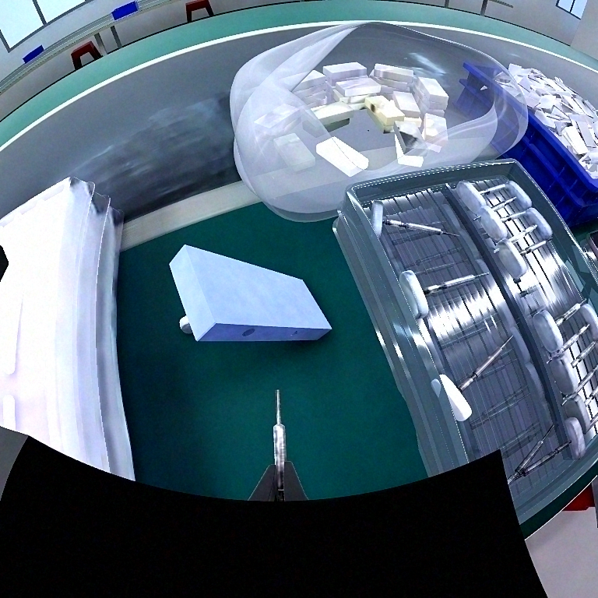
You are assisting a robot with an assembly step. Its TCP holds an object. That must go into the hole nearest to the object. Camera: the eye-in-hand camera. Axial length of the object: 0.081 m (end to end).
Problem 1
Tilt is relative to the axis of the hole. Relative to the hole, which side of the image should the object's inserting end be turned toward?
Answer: Left
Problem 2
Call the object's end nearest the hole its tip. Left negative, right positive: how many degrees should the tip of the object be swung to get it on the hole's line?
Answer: -25°
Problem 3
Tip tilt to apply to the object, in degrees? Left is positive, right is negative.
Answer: +25°
